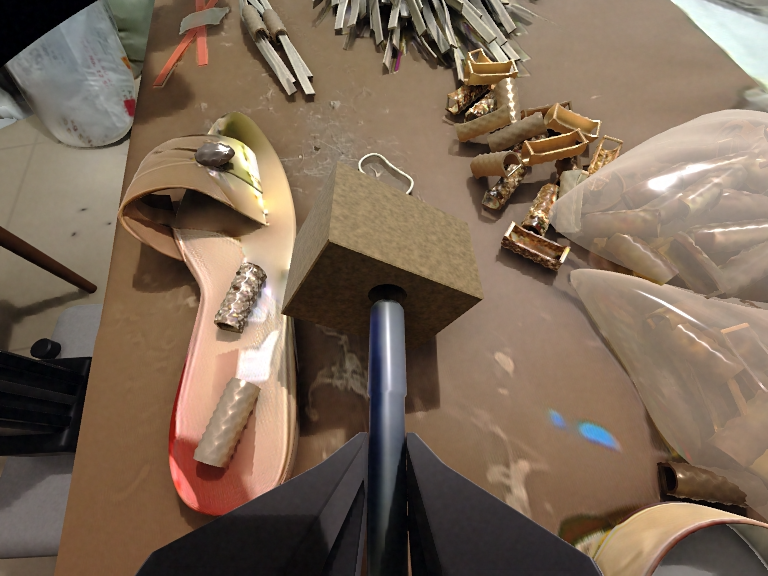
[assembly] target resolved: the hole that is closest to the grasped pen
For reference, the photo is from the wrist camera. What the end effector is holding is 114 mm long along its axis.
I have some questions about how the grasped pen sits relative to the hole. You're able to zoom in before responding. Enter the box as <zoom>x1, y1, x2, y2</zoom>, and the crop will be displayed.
<zoom>280, 210, 500, 430</zoom>
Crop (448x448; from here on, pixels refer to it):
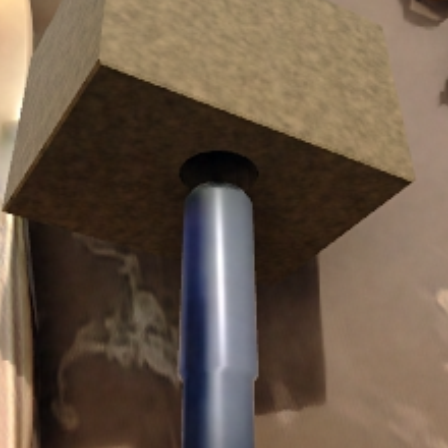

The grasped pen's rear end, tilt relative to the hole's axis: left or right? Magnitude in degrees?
1.0° left

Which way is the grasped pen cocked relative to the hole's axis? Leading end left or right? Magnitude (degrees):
1.0° right

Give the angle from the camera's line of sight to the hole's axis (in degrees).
53.4

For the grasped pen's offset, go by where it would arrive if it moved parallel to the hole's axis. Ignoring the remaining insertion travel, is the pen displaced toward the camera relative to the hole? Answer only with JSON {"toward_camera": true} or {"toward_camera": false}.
{"toward_camera": false}

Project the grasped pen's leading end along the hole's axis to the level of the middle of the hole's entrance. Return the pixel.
(217,186)

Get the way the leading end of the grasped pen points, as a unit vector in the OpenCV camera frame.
[0.00, -0.85, 0.52]

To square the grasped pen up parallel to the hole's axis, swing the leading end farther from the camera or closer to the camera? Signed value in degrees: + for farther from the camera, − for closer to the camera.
6.5

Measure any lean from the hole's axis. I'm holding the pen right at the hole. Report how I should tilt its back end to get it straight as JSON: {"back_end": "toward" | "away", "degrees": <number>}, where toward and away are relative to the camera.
{"back_end": "toward", "degrees": 6.5}

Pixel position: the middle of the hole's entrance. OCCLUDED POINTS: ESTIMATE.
(218,174)

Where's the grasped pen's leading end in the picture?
(218,193)
